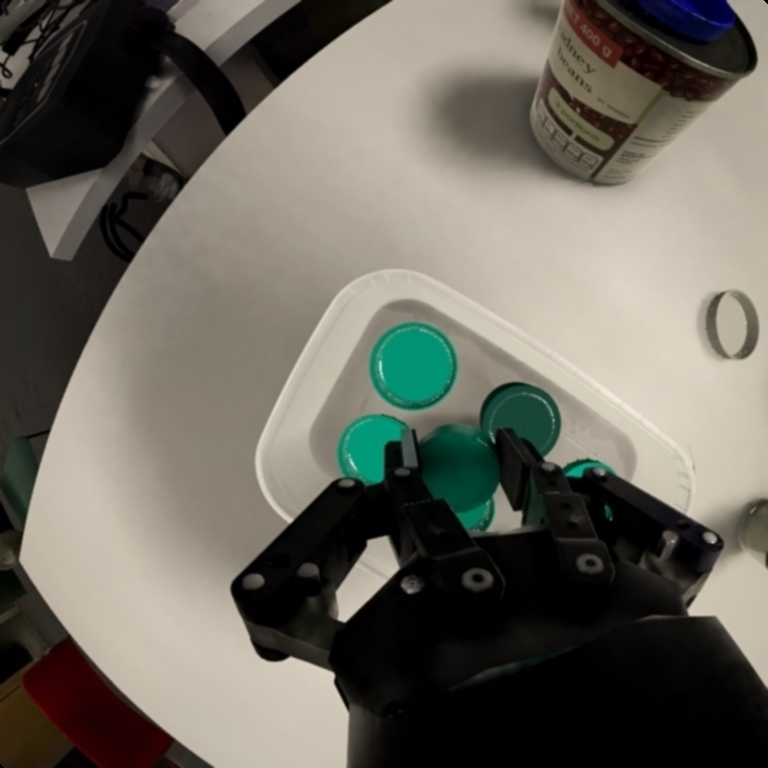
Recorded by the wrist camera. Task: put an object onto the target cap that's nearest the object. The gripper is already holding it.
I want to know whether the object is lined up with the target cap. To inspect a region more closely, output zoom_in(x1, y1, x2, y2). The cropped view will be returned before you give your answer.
zoom_in(290, 320, 580, 610)
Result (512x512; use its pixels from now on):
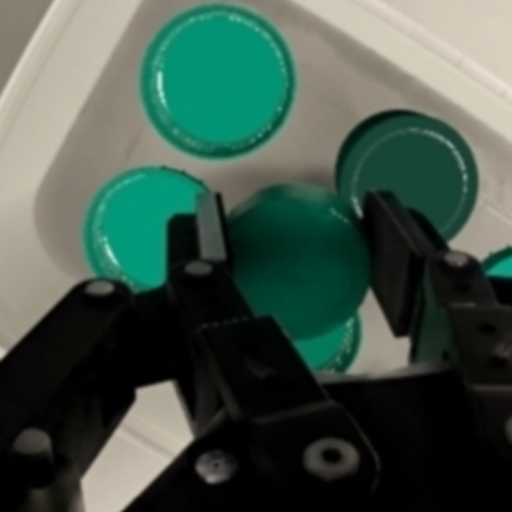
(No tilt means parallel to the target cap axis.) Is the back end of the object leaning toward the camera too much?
No
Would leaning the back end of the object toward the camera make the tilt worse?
No
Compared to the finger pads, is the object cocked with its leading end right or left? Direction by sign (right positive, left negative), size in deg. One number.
11
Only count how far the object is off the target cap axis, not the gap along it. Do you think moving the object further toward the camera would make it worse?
Yes
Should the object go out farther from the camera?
Yes
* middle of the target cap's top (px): (289,338)
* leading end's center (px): (292,256)
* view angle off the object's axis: 26°
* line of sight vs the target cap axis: 25°
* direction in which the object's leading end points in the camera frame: [0.19, -0.23, 0.95]
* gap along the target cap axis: 4 mm
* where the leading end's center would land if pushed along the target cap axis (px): (291,251)
